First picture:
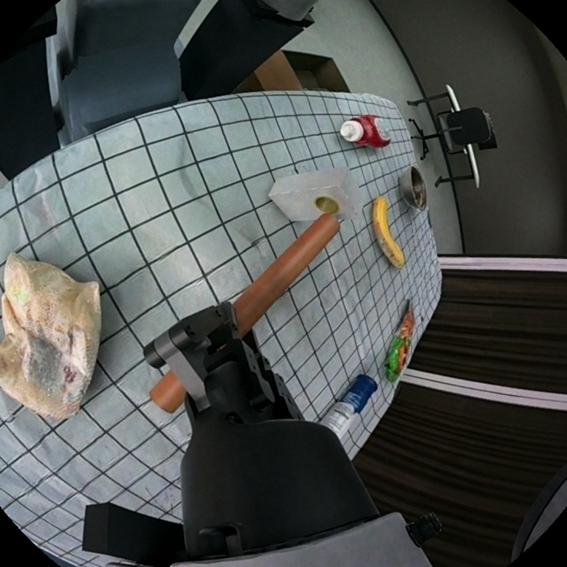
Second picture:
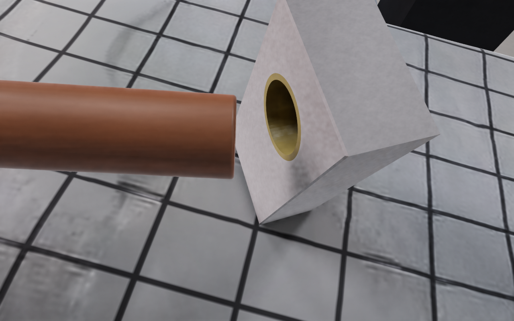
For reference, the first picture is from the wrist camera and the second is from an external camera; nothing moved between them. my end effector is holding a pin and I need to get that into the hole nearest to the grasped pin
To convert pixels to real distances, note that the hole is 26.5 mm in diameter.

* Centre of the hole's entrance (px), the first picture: (326, 205)
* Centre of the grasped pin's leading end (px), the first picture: (330, 222)
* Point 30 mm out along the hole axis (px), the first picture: (318, 226)
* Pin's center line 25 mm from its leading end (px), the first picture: (317, 235)
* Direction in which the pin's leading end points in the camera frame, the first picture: [0.62, -0.68, 0.39]
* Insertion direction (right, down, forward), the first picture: [0.37, -0.89, 0.27]
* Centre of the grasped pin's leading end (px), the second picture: (236, 137)
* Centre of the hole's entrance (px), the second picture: (280, 118)
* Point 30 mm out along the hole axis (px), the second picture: (196, 134)
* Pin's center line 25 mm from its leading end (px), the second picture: (153, 133)
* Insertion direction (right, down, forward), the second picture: [0.93, -0.21, 0.30]
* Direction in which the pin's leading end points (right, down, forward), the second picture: [1.00, 0.05, 0.06]
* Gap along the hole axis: 19.8 mm
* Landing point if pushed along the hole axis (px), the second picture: (293, 126)
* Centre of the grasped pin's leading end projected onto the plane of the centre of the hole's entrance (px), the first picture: (335, 208)
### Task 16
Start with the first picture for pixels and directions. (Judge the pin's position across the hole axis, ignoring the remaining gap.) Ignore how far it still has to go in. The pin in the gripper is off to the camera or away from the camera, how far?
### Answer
Away from the camera, 0.7 mm.
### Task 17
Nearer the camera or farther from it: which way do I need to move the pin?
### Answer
Nearer the camera.
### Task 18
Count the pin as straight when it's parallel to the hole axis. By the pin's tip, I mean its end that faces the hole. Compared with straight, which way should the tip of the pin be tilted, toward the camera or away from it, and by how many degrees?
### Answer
Toward the camera, 10°
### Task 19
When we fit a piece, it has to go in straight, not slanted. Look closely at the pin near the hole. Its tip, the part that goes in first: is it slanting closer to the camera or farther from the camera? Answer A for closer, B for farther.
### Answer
B
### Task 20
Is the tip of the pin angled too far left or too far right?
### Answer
Too far right
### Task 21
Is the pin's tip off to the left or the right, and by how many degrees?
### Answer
The right, 18°
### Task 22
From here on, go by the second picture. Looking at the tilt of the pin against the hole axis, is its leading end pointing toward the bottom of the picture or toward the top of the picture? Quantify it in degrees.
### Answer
14° down
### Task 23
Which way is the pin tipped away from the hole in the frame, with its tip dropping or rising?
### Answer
dropping
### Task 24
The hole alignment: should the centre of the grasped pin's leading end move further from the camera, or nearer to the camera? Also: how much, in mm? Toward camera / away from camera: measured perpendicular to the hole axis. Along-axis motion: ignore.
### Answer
9.9 mm further
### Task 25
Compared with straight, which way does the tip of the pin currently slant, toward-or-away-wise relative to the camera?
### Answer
Toward the camera
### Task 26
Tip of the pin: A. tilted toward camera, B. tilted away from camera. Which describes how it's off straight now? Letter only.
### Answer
A
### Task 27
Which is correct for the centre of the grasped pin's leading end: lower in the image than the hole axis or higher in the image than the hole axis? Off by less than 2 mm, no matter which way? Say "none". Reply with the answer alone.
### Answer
Lower
